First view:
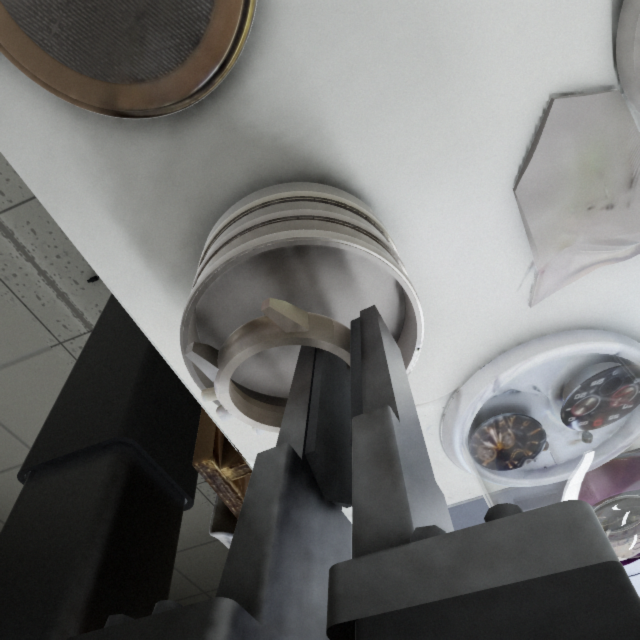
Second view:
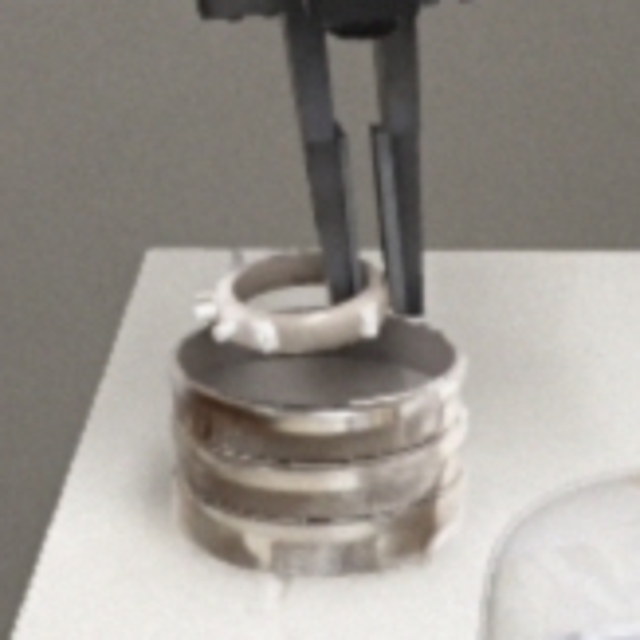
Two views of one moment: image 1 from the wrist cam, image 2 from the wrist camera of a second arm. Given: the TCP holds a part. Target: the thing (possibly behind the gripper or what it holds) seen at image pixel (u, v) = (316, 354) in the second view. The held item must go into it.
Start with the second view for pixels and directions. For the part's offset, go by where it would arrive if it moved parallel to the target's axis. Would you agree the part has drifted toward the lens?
No

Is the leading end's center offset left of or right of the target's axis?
left

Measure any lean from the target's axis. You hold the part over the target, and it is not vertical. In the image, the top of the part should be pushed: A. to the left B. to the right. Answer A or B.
B

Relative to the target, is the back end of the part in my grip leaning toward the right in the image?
No

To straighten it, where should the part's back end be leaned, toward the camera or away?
It should be leaned away from the camera.

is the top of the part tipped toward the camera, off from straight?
yes
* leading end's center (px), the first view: (292, 364)
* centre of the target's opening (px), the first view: (304, 347)
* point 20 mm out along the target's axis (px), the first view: (309, 398)
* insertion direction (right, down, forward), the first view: [-0.08, -0.58, 0.81]
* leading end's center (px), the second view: (303, 318)
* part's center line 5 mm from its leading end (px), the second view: (301, 299)
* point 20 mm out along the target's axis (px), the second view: (315, 271)
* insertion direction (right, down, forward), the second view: [0.01, 0.95, 0.31]
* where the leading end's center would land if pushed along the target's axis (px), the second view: (303, 351)
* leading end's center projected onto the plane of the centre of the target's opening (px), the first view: (291, 346)

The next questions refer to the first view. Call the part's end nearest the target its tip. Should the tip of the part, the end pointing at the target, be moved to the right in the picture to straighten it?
No

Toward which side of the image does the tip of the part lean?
Right
